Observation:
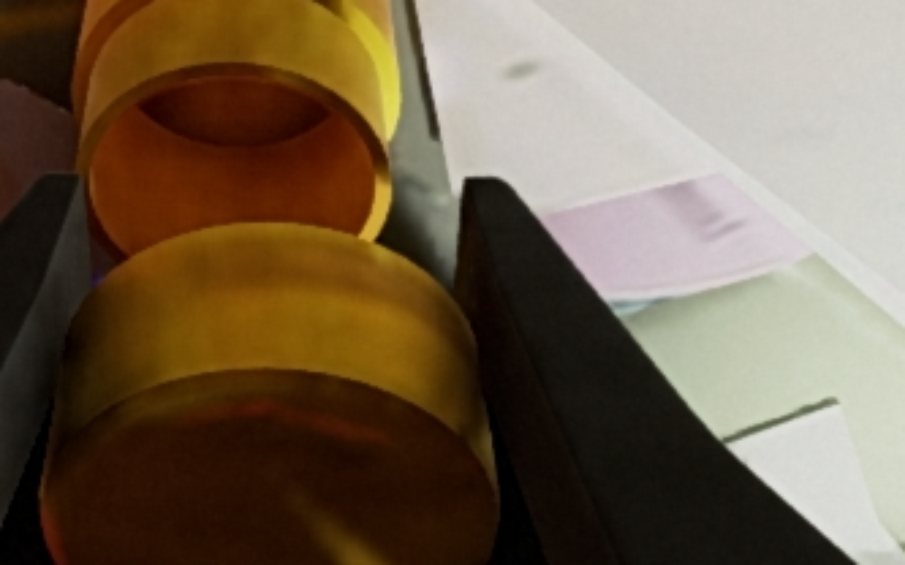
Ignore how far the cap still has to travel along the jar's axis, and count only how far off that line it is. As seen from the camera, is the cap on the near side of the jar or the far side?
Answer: far
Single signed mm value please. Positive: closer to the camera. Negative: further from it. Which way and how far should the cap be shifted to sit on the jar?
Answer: 2
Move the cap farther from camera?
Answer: No
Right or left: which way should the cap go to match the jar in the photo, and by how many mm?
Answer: Left, 3 mm
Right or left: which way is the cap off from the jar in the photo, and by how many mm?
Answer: Right, 3 mm
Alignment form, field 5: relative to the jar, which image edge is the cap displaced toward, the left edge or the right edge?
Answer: Right edge
